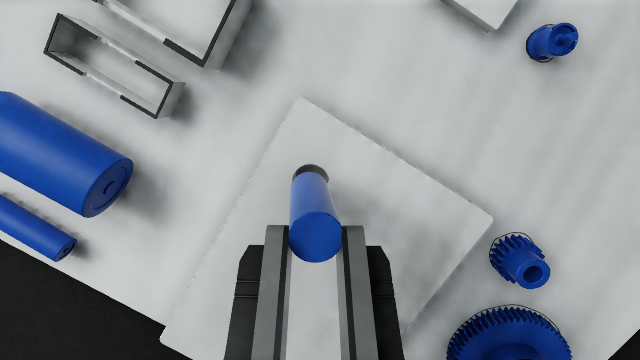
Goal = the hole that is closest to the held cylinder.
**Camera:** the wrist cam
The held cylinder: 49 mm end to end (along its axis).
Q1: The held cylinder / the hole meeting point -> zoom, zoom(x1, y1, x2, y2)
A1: zoom(250, 150, 370, 270)
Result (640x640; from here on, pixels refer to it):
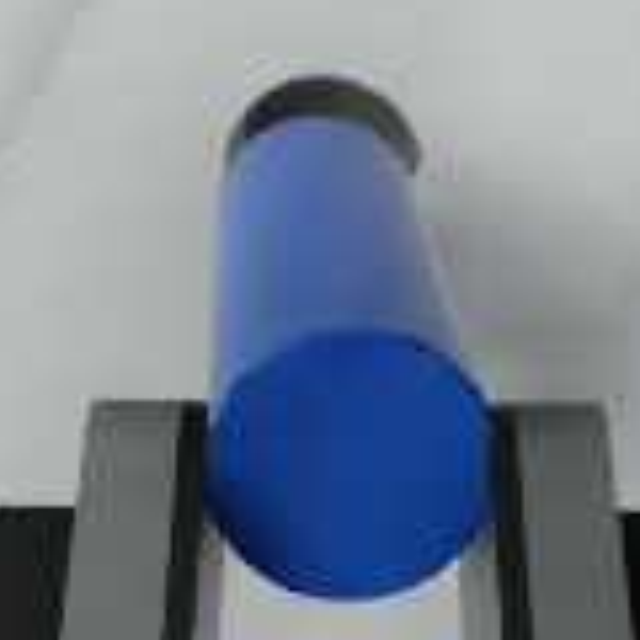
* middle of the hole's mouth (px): [324, 172]
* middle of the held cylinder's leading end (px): [315, 212]
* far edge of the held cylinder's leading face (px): [290, 304]
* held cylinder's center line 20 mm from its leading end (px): [327, 293]
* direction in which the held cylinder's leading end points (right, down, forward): [-0.07, -0.25, 0.96]
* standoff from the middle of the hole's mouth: 12.1 mm
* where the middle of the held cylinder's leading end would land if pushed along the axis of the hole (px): [325, 172]

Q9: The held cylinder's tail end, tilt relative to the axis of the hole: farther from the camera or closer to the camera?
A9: closer

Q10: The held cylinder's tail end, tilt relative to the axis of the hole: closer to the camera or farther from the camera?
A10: closer

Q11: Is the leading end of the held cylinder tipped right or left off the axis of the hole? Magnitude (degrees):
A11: 6° left
